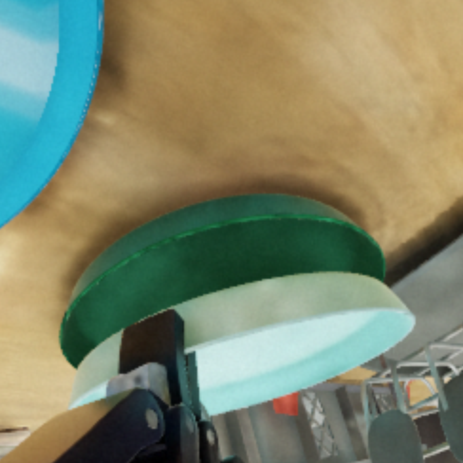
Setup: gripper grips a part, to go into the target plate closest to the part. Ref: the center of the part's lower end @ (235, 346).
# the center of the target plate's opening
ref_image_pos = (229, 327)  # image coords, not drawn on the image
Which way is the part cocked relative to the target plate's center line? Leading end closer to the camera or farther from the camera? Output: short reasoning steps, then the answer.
If it were straight, the part would be seen about 68° from end-on
It's seen about 75° from end-on
Its rear end leans 75 - 68 = 7° farther from the camera, so its leading end points closer to the camera
So: Closer

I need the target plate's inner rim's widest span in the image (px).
328 px

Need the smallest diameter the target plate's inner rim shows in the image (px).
149 px

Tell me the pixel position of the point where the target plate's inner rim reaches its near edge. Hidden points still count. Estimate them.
(200, 230)

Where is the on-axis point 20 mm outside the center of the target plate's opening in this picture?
(238, 359)

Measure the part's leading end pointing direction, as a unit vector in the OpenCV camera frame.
[-0.23, -0.91, 0.35]

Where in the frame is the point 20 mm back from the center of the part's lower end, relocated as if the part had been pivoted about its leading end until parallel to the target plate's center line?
(245, 380)

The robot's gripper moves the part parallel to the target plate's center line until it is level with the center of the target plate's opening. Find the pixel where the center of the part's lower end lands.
(229, 326)
